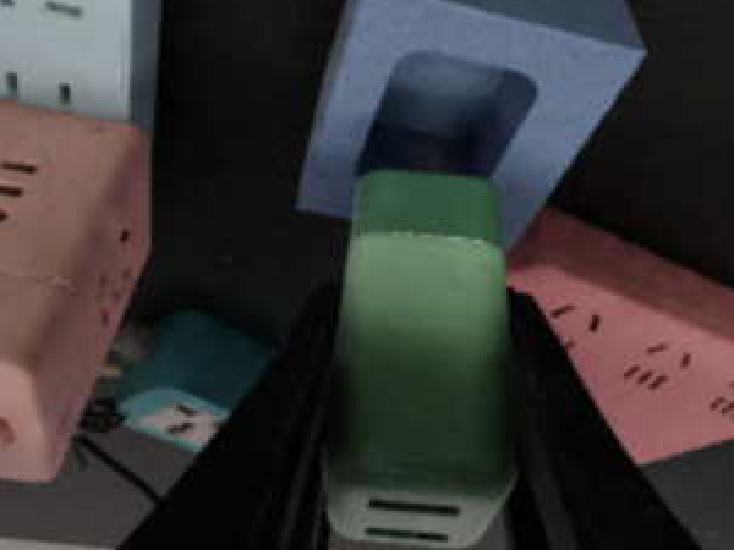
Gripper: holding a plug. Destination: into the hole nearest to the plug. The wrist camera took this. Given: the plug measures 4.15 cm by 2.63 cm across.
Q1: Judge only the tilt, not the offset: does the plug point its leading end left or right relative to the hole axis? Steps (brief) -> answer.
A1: Leading end at (426, 160)
50 mm back along its center line: (414, 431)
If it were straight, that would be at (422, 422)
The difference has a component of 8.4 px left
At about 6.42 px/mm, that's 8.4 / 6.42 = 1.3 mm
Its tail end leans asin(1.3 / 50) = 1° that way, so its leading end points right
So: right
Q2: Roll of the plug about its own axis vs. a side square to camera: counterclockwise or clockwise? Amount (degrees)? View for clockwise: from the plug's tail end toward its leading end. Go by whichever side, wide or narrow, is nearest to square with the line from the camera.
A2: 3 degrees clockwise
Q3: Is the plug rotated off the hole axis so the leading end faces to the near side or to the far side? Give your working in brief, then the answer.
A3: If it were straight, the plug would be seen about 51° from end-on
It's seen about 56° from end-on
Its tail end leans 56 - 51 = 5° to the far side, so its leading end points to the near side
So: near side
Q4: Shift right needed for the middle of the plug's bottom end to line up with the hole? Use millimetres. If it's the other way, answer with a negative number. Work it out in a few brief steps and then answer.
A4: Leading end at (426, 160), hole at (440, 135)
Gap along the axis ≈ 2.8 mm
Pushed straight in, it lands at (426, 150)
Its miss has a component of 14.2 px left
Scale that way ≈ 4.53 px/mm
Offset = 14.2 / 4.53 = 3.1 mm
So: +3.1
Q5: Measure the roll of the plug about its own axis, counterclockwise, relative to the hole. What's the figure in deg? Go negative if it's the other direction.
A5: +13
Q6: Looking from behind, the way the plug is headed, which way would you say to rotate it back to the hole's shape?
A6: Clockwise.
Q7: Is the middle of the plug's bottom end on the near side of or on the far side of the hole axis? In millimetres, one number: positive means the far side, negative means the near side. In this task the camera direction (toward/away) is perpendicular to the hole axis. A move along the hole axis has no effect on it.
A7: +4.8
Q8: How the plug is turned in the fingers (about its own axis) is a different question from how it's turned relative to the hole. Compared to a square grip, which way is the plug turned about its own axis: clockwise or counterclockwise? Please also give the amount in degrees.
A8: 1 degree clockwise
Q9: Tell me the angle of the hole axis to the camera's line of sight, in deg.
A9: 49
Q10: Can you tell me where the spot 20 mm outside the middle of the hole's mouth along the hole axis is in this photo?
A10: (441, 216)
